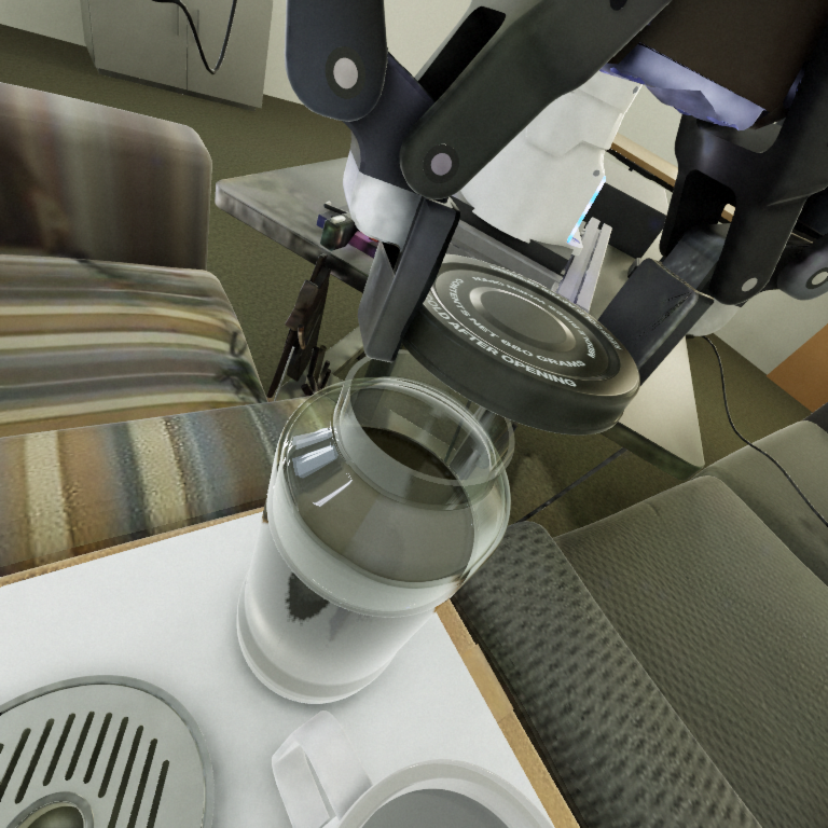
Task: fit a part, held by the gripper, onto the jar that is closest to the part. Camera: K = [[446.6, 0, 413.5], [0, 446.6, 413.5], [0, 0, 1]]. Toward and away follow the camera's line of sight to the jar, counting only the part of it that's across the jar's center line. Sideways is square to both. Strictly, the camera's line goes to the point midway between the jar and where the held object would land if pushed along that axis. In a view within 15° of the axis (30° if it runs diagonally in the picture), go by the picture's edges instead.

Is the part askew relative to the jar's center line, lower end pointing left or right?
Right
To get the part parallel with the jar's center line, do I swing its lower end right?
No
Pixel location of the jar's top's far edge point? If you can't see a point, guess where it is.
x=460, y=367
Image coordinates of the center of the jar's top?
x=433, y=409
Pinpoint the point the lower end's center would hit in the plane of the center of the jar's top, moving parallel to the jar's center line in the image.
x=453, y=432
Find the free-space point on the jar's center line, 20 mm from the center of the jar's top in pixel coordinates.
x=458, y=364
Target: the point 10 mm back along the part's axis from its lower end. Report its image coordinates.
x=524, y=314
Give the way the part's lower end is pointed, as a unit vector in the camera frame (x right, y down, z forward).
[-0.34, 0.73, 0.59]
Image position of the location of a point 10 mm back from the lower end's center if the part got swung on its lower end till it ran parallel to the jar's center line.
x=525, y=316
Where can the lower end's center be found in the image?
x=506, y=346
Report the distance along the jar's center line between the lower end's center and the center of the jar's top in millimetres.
35 mm
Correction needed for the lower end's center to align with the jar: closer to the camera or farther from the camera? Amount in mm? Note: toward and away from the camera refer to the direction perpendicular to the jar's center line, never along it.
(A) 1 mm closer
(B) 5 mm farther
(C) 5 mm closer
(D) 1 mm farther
B
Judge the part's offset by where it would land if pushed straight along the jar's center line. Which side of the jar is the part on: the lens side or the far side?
the lens side
